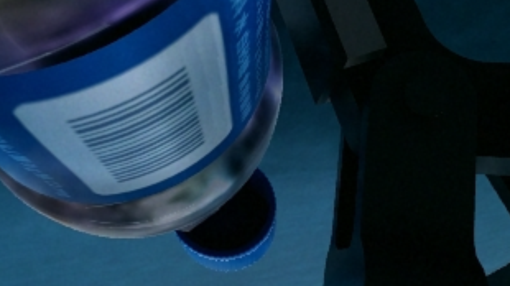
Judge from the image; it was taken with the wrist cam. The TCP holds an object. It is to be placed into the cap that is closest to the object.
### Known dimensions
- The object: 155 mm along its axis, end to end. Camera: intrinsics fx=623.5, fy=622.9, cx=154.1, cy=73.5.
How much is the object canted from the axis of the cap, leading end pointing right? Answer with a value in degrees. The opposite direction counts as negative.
1
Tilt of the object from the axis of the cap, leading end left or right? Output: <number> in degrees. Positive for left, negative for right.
-1
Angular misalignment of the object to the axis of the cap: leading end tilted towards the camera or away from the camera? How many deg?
1° away
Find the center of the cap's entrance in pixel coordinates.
(221, 203)
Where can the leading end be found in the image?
(178, 185)
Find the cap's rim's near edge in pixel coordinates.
(237, 248)
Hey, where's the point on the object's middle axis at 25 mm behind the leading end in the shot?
(160, 147)
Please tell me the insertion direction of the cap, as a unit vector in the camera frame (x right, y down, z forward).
[0.18, 0.52, 0.83]
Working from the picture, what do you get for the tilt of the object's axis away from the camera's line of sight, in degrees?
22
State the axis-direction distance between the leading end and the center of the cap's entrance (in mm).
16.8
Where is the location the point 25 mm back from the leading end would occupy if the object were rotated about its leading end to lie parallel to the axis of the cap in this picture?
(162, 145)
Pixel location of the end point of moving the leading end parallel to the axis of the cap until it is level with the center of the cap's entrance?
(187, 206)
